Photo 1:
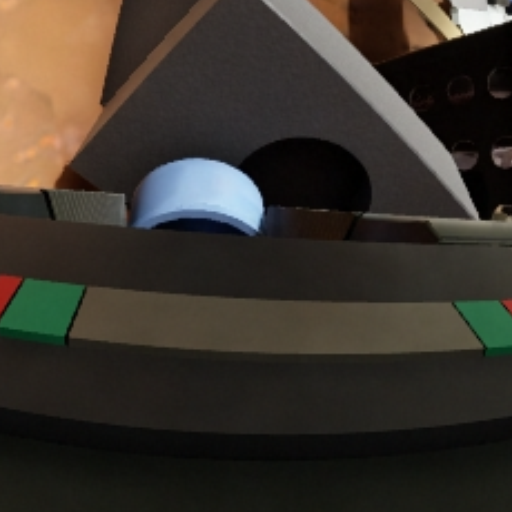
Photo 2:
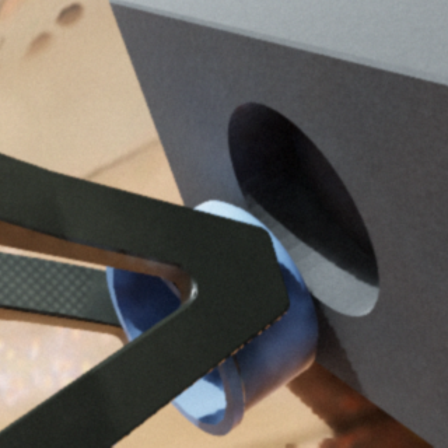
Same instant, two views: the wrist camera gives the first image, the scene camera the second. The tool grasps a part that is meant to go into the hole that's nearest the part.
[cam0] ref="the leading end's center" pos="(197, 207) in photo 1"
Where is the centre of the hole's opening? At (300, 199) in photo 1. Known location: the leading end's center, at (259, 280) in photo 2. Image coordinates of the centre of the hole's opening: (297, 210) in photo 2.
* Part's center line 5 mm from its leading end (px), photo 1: (196, 221)
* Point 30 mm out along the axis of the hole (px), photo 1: (301, 294)
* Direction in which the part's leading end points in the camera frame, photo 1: [0.02, -0.59, 0.81]
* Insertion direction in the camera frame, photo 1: [0.14, -0.57, 0.81]
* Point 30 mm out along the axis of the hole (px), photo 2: (125, 312)
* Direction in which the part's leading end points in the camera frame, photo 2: [0.80, -0.42, 0.42]
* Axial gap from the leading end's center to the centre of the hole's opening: 2.4 mm
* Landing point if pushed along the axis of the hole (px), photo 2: (271, 273)
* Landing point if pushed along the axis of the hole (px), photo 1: (198, 201)

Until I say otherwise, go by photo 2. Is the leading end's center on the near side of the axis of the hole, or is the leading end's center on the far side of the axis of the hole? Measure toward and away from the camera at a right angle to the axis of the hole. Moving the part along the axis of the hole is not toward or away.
Far side

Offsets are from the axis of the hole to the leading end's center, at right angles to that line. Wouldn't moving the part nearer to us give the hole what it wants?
Yes

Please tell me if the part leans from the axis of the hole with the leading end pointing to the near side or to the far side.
Far side

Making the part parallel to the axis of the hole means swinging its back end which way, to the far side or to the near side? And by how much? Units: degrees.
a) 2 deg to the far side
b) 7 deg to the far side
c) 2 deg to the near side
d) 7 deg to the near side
b
